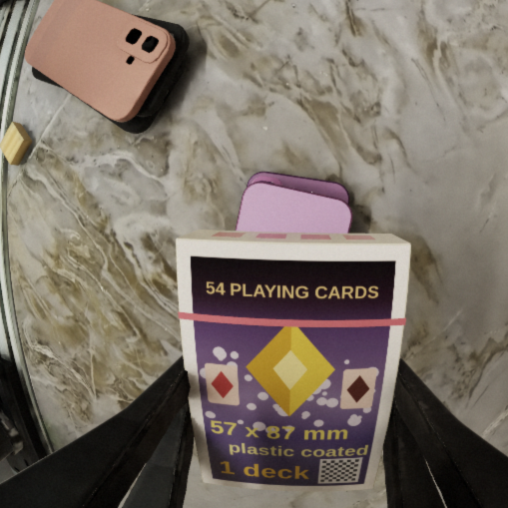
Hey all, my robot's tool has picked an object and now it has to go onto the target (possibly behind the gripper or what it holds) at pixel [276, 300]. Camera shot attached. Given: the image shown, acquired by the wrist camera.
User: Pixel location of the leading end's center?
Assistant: x=291, y=364

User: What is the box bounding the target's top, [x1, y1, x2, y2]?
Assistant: [207, 176, 357, 401]

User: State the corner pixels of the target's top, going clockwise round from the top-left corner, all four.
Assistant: x=245, y=176, x=357, y=201, x=304, y=401, x=207, y=378

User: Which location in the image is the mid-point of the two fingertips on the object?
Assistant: x=290, y=376

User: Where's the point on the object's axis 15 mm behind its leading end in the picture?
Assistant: x=290, y=389

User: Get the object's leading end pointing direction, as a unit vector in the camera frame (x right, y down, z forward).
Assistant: [0.03, -0.02, 1.00]

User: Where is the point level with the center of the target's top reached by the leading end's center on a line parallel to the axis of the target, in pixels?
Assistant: x=298, y=282

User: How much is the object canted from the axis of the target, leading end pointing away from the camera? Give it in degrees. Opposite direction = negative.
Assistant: -1

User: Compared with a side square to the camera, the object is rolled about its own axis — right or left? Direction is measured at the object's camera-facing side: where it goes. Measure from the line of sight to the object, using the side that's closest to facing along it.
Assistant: Left

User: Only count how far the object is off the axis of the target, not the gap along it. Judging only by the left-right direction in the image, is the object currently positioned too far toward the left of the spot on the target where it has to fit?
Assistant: No

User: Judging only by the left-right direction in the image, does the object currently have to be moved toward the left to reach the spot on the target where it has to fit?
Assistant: Yes

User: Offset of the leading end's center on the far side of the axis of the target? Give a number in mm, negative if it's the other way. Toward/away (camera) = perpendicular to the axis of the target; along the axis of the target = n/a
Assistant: -15

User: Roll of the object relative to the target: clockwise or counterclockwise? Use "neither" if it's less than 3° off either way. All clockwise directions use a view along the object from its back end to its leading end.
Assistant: Counterclockwise

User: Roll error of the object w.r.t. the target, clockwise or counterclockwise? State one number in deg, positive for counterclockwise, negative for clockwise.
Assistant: 11

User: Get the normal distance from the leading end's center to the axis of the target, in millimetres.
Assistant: 19 mm
